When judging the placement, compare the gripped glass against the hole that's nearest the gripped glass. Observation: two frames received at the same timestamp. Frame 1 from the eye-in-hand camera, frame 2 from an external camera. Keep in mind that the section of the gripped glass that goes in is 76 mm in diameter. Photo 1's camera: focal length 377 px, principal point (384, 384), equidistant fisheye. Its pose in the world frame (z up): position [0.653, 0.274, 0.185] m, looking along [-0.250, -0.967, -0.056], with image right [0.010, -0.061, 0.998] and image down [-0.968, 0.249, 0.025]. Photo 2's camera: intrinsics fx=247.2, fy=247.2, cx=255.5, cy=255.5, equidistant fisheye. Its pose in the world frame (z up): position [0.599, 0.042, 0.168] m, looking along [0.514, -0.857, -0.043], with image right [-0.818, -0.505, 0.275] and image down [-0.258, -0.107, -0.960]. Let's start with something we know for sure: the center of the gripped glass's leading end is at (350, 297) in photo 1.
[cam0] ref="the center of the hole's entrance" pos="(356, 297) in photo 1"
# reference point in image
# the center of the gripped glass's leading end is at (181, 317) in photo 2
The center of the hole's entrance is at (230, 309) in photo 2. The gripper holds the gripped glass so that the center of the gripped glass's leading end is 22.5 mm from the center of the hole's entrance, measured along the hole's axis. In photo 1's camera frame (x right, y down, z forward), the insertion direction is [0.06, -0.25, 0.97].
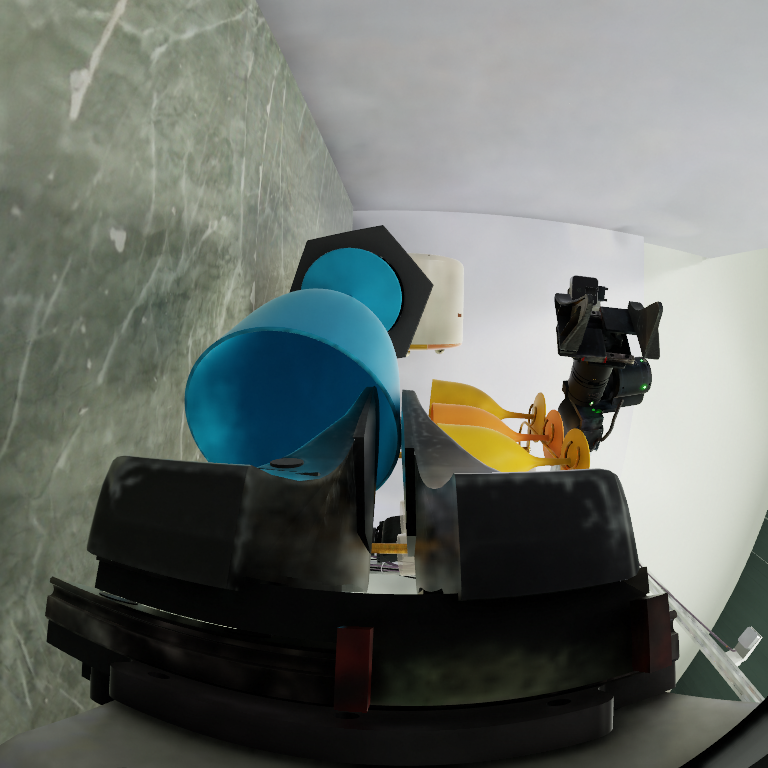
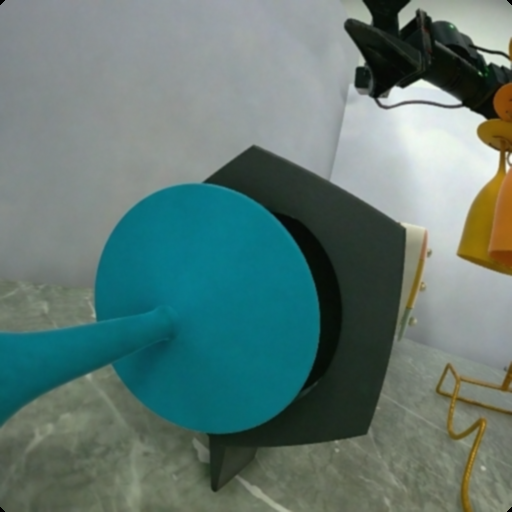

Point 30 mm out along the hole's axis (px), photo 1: (350, 298)
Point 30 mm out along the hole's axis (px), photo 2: (163, 316)
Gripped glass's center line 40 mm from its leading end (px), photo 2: (57, 357)
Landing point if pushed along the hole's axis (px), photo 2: (228, 311)
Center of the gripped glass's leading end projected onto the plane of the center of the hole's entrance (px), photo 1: (354, 296)

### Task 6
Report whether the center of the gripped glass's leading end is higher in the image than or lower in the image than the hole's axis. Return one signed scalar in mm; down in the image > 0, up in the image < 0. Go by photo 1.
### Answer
-0.7

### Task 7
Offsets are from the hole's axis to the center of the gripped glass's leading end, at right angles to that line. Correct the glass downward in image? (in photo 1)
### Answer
Yes

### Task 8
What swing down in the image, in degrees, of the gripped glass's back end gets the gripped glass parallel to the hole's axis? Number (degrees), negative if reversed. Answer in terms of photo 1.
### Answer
-16

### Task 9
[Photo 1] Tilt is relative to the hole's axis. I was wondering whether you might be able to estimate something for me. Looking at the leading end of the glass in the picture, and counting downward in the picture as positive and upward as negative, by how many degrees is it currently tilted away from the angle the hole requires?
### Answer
-16°
